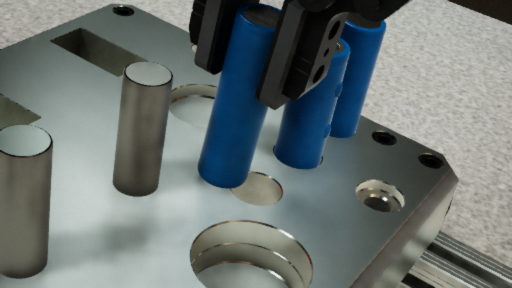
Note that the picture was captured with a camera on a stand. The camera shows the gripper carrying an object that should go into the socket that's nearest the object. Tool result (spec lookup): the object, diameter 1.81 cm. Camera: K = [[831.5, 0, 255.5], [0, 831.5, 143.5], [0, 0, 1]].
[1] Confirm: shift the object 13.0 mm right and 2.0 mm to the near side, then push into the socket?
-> Not yet. Swing the object's top 3.4 degrees left, pivoting on its leading end. Then make that move, and slide it straight in.
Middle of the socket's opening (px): (256, 188)
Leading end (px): (221, 172)
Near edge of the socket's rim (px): (253, 204)
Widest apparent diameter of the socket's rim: 52 px
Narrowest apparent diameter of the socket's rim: 32 px
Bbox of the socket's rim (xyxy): [230, 172, 281, 204]
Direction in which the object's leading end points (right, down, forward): [-0.24, 0.79, 0.57]
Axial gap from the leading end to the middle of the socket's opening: 2.0 mm
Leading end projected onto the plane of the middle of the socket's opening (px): (221, 177)
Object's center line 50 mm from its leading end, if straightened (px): (246, 50)
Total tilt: 3.5 degrees
